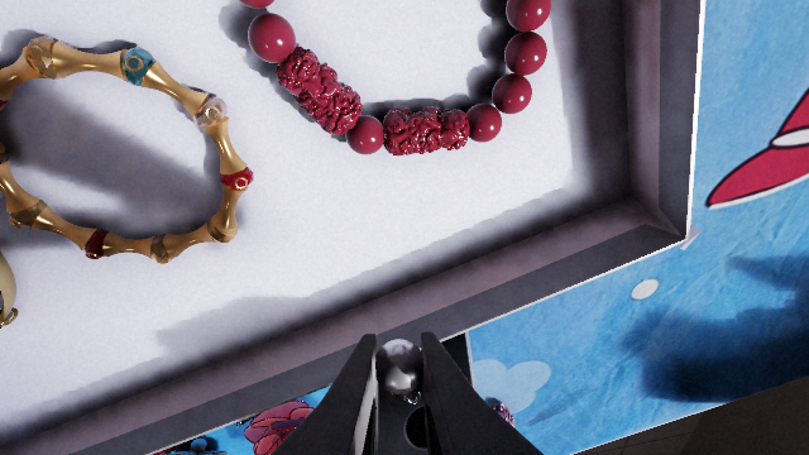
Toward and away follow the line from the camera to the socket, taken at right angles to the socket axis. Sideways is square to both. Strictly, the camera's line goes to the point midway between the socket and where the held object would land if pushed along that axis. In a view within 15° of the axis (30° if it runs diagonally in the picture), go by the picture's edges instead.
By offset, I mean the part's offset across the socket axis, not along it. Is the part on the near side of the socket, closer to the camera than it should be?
Yes

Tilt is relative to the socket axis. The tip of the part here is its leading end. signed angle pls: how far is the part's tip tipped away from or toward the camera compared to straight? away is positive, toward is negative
-3°

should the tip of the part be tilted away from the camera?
yes

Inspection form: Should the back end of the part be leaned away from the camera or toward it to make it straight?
The back end should be leaned 3° toward the camera.
